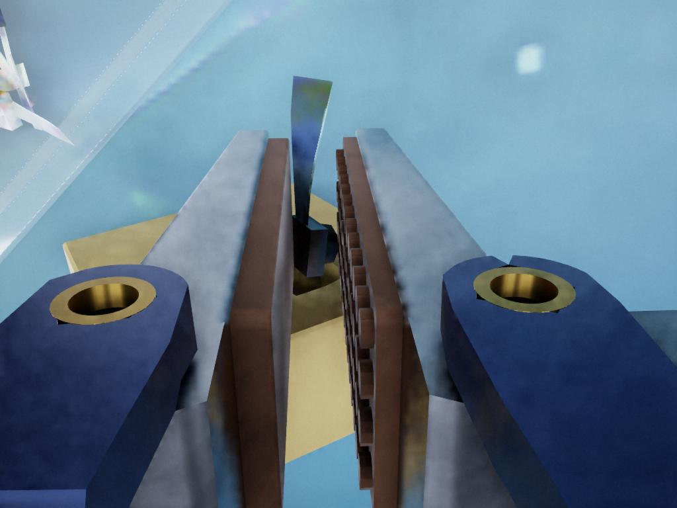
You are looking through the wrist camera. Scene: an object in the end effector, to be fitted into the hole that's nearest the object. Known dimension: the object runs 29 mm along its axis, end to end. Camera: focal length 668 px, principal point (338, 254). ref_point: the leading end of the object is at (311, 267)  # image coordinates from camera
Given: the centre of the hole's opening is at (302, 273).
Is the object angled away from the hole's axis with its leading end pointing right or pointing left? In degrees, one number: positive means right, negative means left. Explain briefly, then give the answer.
Leading end at (311, 267)
20 mm back along its center line: (322, 140)
If it were straight, that would be at (297, 142)
The difference has a component of 25.6 px right
At about 6.97 px/mm, that's 25.6 / 6.97 = 3.7 mm
Its back end leans asin(3.7 / 20) = 11° that way, so its leading end points left
Answer: -11
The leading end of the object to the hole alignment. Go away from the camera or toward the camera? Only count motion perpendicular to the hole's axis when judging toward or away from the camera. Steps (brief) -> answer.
Leading end at (311, 267), hole at (302, 273)
Gap along the axis ≈ 4.5 mm
Pushed straight in, it lands at (314, 292)
Its miss has a component of 21.1 px toward the camera
Scale that way ≈ 2.82 px/mm
Offset = 21.1 / 2.82 = 7.5 mm
Answer: Away
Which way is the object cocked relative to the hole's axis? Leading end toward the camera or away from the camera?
Toward
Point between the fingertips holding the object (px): (313, 206)
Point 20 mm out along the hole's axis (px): (288, 158)
